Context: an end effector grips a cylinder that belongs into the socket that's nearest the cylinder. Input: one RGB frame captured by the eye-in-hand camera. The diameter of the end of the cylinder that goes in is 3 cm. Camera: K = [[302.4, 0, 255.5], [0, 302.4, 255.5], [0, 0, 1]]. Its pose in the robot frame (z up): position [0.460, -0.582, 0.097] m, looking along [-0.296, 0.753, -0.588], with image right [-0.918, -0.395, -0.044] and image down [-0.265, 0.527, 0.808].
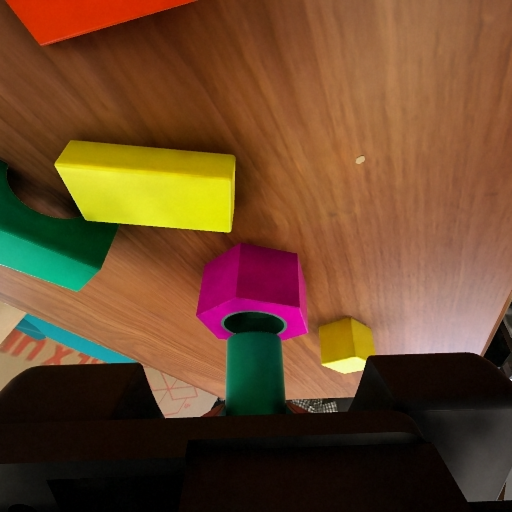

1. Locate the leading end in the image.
(254, 339)
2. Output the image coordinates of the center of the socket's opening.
(254, 325)
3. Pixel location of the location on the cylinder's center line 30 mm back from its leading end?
(255, 399)
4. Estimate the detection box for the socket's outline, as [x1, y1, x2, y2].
[224, 312, 284, 336]
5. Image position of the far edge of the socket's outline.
(253, 336)
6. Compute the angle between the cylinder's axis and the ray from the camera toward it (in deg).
73.8°
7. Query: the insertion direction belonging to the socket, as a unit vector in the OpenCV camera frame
[0.04, -0.81, 0.59]
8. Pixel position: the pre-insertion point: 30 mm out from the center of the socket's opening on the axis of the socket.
(250, 385)
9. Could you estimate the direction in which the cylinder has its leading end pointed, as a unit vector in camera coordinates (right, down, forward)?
[-0.02, -0.85, 0.52]
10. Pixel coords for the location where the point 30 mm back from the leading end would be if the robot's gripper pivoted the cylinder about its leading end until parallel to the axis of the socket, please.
(251, 398)
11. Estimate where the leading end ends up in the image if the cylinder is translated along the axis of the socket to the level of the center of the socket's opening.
(254, 332)
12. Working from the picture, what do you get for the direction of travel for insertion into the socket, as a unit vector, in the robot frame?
[0.00, 0.00, -1.00]
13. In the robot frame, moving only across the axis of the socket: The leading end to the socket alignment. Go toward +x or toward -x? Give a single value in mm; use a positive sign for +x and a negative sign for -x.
4
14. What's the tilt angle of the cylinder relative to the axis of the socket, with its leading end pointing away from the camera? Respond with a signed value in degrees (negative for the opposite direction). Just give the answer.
-4.4
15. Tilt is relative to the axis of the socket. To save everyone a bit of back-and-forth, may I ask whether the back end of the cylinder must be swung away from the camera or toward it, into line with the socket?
Toward
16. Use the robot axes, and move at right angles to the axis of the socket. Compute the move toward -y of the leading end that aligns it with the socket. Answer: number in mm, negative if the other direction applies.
8
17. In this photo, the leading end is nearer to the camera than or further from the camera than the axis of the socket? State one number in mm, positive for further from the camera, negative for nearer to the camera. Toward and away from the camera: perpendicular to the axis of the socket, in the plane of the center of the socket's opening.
9
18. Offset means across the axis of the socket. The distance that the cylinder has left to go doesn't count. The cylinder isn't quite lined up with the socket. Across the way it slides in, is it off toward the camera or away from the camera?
away
